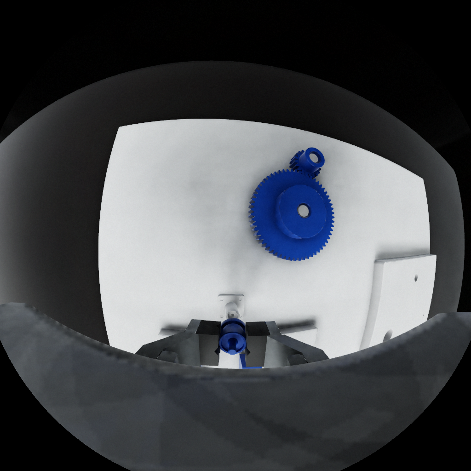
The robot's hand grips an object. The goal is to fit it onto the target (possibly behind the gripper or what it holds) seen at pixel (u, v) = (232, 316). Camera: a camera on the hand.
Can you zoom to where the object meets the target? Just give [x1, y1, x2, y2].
[190, 280, 290, 380]
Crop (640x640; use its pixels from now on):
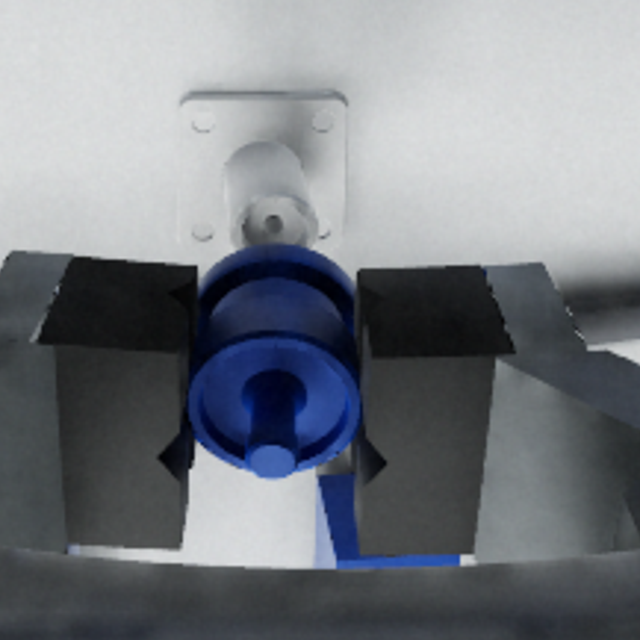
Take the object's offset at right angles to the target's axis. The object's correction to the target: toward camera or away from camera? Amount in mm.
Toward camera, 3.5 mm.
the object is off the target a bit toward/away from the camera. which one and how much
away, 3.5 mm
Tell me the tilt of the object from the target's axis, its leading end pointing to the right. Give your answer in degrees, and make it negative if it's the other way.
6
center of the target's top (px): [275, 233]
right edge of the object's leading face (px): [361, 301]
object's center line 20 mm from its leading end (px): [272, 445]
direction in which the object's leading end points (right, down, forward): [0.00, 0.03, 1.00]
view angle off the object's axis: 29°
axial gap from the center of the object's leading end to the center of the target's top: 9.7 mm
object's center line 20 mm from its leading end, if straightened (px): [302, 441]
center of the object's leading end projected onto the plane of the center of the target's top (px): [267, 268]
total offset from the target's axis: 3.7 mm
